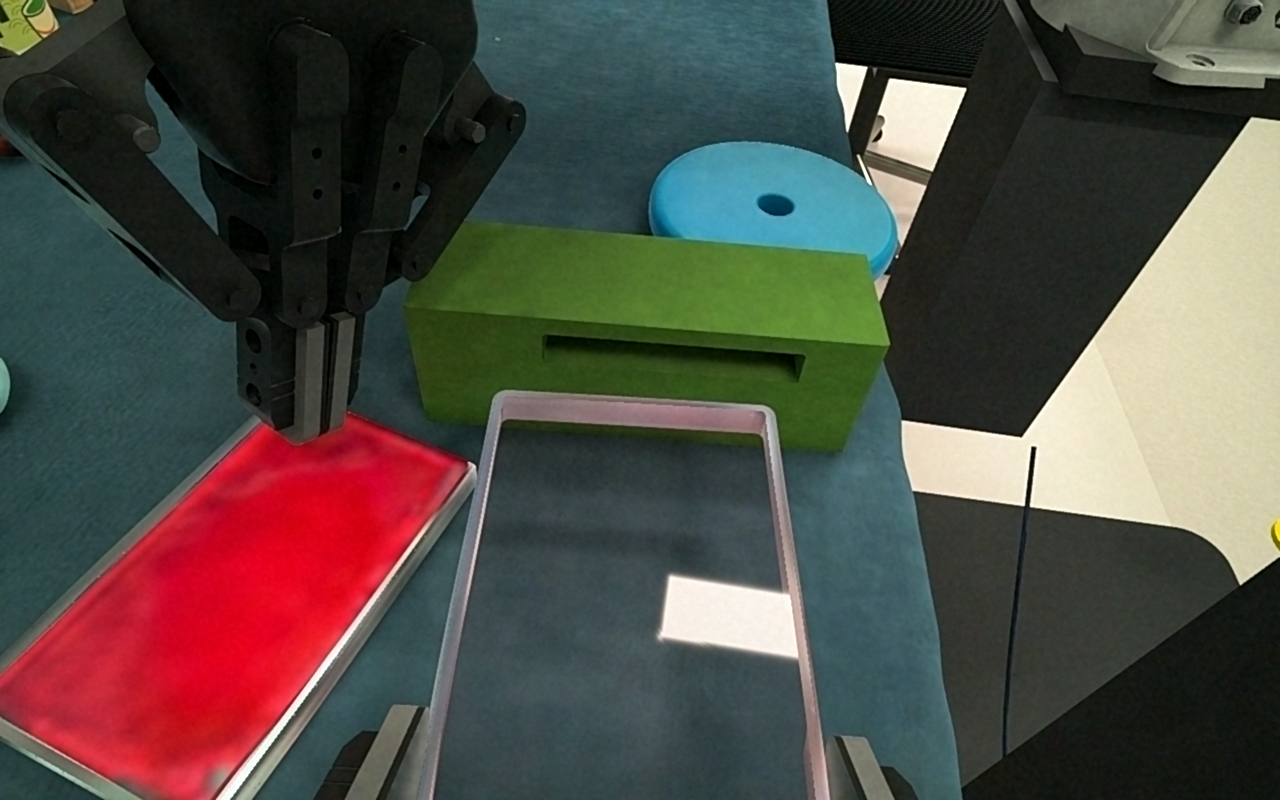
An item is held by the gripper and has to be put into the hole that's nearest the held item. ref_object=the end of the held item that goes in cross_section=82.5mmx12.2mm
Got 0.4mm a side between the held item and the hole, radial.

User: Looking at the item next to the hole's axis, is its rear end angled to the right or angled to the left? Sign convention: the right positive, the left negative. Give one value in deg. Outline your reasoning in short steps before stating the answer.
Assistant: Leading end at [634, 408]
50 mm back along its center line: [630, 555]
If it were straight, that would be at [625, 556]
The difference has a component of 4.3 px to the right
At about 3.93 px/mm, that's 4.3 / 3.93 = 1.1 mm
Its rear end leans asin(1.1 / 50) = 1° that way, so its leading end points to the left
Answer: 1
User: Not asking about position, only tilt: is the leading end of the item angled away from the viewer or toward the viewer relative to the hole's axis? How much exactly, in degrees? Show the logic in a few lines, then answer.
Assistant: Leading end at [634, 408]
50 mm back along its center line: [630, 555]
If it were straight, that would be at [625, 556]
The difference has a component of 0.8 px toward the viewer
At about 2.02 px/mm, that's 0.8 / 2.02 = 0.4 mm
Its rear end leans asin(0.4 / 50) = 0° that way
Answer: 0°
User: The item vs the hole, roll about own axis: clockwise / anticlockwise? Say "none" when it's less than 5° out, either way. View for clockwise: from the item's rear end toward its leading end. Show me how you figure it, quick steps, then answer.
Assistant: Across its leading end, its midline runs from [499, 400] to [767, 416]
Matched to the hole, that would run from [499, 400] to [767, 416]
So it's rolled about 0°
Answer: none
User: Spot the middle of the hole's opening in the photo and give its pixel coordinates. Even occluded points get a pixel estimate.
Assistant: [673, 358]
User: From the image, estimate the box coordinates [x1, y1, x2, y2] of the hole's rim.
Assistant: [541, 333, 807, 383]
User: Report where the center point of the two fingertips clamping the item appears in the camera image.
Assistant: [627, 745]
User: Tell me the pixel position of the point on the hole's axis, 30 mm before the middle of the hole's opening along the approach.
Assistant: [672, 431]
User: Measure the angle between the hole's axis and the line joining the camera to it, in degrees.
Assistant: 45
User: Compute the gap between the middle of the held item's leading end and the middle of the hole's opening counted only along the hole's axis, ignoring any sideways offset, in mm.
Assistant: 22.1
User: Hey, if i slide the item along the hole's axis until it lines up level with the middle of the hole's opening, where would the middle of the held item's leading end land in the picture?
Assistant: [637, 356]
